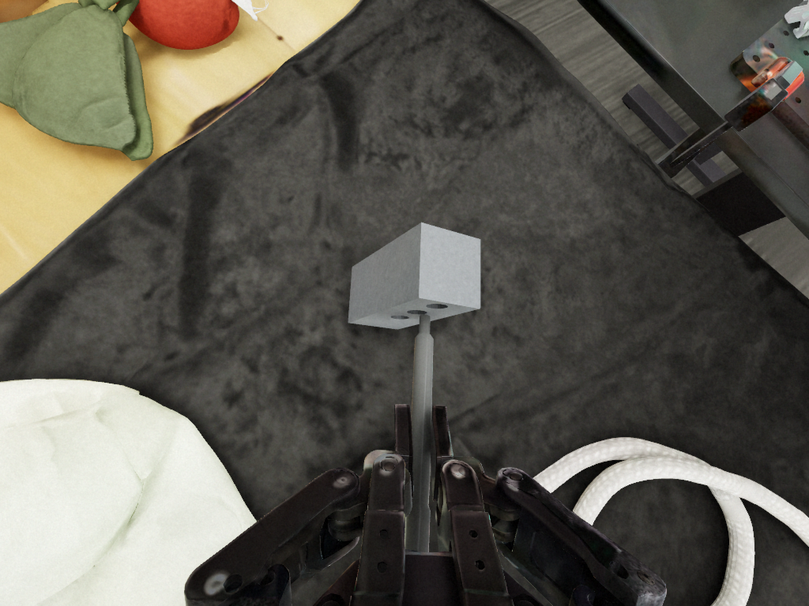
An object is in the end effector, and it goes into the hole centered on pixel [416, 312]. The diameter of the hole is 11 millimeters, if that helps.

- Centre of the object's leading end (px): (424, 316)
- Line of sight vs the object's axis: 65°
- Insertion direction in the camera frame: [0.04, -0.97, 0.23]
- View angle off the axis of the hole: 78°
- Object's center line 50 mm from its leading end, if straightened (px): (422, 409)
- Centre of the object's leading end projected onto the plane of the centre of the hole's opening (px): (424, 314)
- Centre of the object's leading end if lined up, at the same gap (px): (416, 314)

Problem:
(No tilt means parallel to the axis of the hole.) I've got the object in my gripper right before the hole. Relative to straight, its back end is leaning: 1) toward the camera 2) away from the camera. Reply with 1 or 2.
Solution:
1

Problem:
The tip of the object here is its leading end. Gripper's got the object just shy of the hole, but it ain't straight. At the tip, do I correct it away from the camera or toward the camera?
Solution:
Toward

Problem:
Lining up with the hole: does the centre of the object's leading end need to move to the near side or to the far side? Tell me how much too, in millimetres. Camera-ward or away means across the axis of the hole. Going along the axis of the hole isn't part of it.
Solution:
Can't tell exactly from this view: probably between 11.0 mm to the near side and 1.0 mm to the far side. A closer look or another angle would help.

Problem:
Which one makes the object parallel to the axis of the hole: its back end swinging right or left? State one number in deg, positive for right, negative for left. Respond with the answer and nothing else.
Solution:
0
